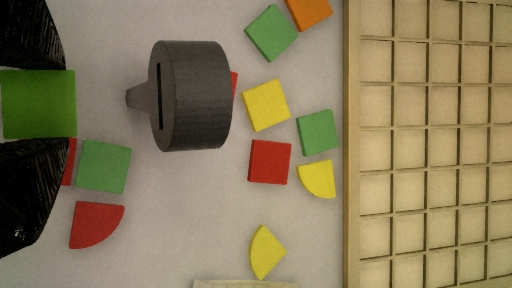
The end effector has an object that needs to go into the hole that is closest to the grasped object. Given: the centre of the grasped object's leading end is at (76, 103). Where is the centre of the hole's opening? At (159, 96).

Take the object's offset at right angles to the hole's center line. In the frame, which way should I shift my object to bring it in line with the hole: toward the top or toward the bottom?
top
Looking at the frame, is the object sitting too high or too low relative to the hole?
Too low
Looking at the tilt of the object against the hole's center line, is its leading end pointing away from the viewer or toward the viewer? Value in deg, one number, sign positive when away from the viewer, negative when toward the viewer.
-7
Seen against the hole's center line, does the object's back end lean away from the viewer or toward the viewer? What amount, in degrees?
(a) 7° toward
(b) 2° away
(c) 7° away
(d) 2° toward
c
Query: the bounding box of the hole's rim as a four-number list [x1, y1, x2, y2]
[156, 62, 163, 130]
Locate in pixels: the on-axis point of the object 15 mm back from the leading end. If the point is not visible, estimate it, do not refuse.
(33, 104)
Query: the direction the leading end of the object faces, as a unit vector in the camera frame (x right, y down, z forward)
[0.95, -0.04, 0.29]
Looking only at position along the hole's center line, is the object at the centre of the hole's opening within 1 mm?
no
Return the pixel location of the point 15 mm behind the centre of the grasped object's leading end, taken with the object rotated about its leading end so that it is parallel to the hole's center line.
(33, 104)
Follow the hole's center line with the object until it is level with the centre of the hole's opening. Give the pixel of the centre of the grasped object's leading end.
(160, 101)
